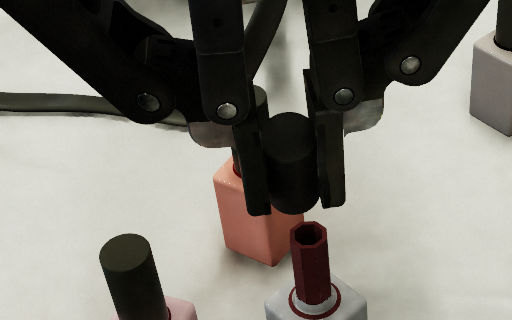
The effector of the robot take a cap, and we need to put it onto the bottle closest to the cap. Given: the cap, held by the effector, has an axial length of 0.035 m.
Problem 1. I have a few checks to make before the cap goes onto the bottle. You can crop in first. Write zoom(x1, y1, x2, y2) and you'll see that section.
zoom(150, 50, 420, 320)
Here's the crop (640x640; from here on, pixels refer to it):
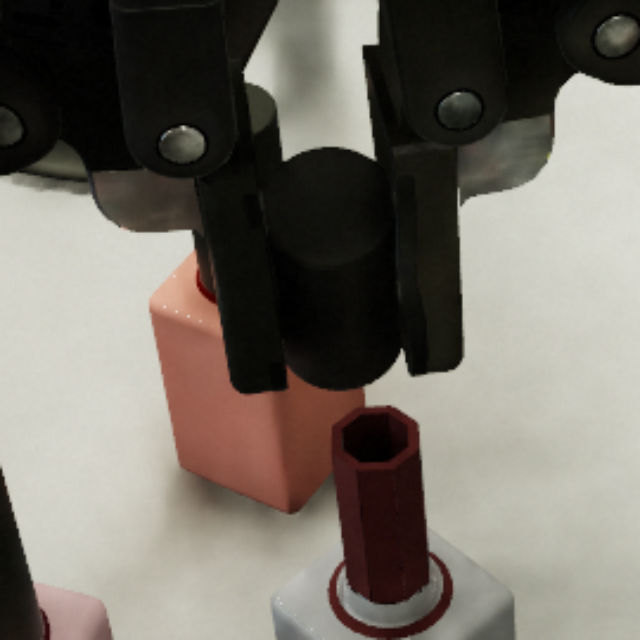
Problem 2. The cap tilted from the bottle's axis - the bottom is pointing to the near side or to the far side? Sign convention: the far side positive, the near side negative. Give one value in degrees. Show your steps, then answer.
Bottom at (340, 333)
30 mm back along its center line: (330, 224)
If it were straight, that would be at (321, 158)
The difference has a component of 54.7 px to the near side
At about 5.27 px/mm, that's 54.7 / 5.27 = 10.4 mm
Its rear end leans asin(10.4 / 30) = 20° that way, so its bottom points to the far side
Answer: 20
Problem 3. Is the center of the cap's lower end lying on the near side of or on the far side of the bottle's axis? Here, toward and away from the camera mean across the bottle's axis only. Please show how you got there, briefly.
Bottom at (340, 333), bottle at (375, 437)
Gap along the axis ≈ 16.8 mm
Pushed straight on, it lands at (350, 421)
Its miss has a component of 18.7 px to the far side
Scale that way ≈ 5.29 px/mm
Offset = 18.7 / 5.29 = 3.5 mm
Answer: Far side
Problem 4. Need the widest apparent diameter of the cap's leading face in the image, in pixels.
127 px
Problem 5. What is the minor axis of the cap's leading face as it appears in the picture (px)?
113 px
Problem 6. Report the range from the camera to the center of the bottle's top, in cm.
29.2 cm
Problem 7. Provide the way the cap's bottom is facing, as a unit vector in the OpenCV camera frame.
[0.08, 0.47, 0.88]
